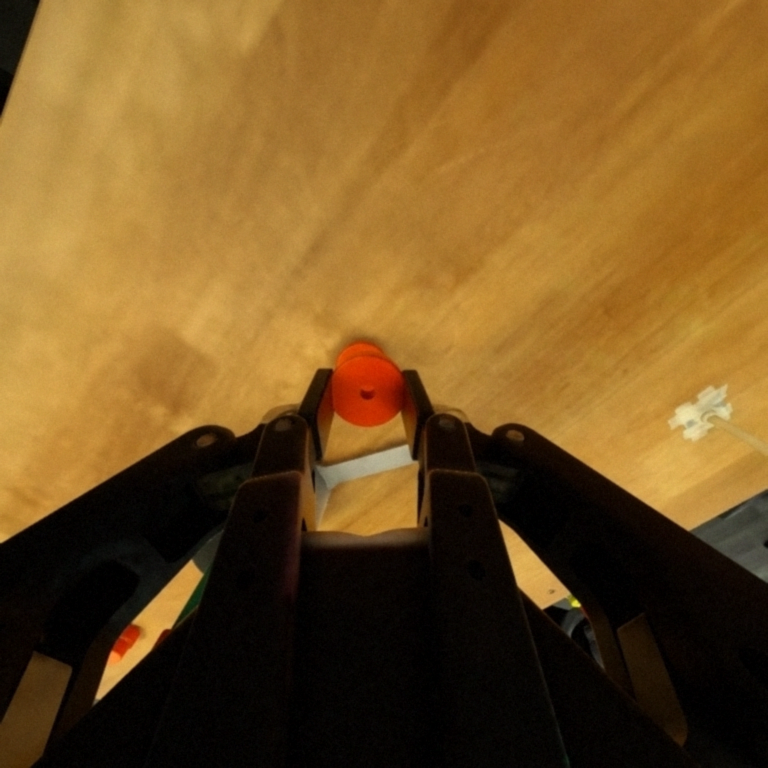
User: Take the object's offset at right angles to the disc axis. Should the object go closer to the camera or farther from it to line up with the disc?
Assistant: Farther
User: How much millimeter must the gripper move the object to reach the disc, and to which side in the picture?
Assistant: 4 mm to the left
